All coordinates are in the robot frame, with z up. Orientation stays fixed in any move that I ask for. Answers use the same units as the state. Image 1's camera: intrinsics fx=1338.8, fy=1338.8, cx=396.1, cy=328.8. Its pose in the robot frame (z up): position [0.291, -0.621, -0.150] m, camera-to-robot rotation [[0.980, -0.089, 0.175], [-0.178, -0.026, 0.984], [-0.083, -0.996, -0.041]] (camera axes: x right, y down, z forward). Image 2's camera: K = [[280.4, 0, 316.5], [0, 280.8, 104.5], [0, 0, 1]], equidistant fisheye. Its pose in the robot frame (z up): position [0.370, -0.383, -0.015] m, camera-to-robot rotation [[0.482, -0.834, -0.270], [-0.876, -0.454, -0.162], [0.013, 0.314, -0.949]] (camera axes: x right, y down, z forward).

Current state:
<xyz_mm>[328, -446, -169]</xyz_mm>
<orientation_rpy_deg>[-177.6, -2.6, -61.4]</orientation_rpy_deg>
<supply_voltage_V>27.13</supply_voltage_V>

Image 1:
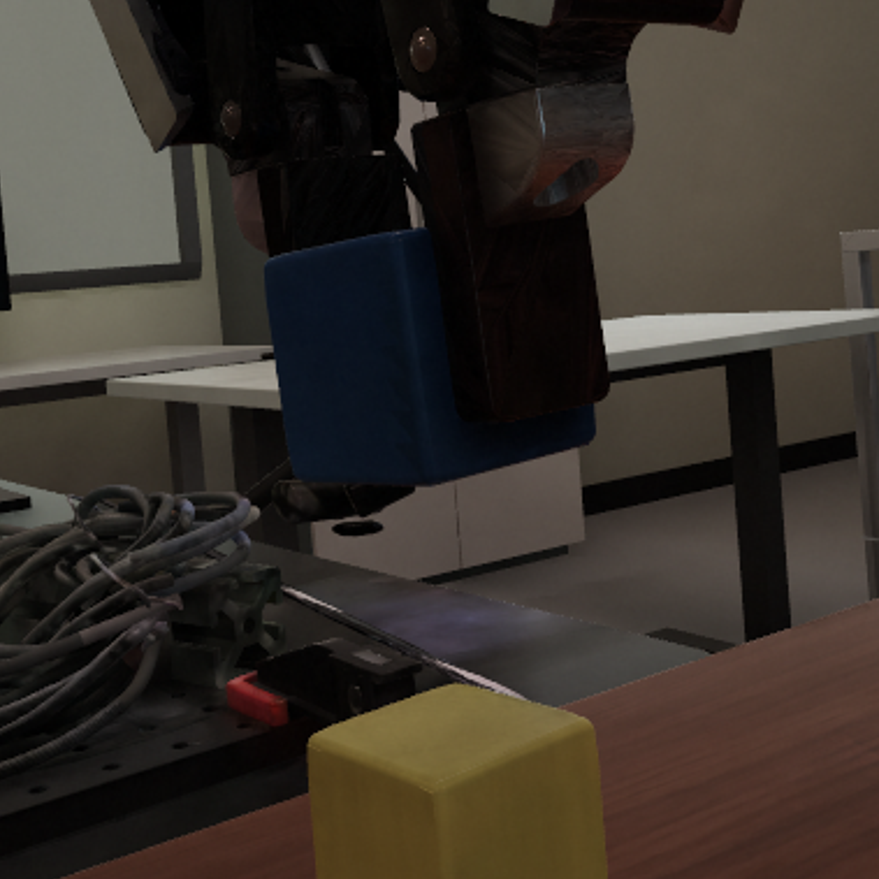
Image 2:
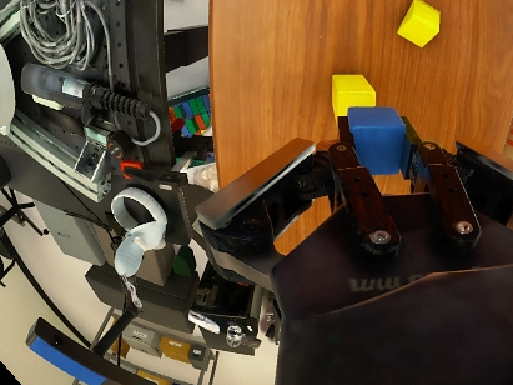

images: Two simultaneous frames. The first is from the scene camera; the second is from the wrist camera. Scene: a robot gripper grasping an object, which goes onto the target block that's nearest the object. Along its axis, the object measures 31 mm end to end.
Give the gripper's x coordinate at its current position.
328 mm
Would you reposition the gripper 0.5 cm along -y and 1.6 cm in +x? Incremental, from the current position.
[16, -5, 0]
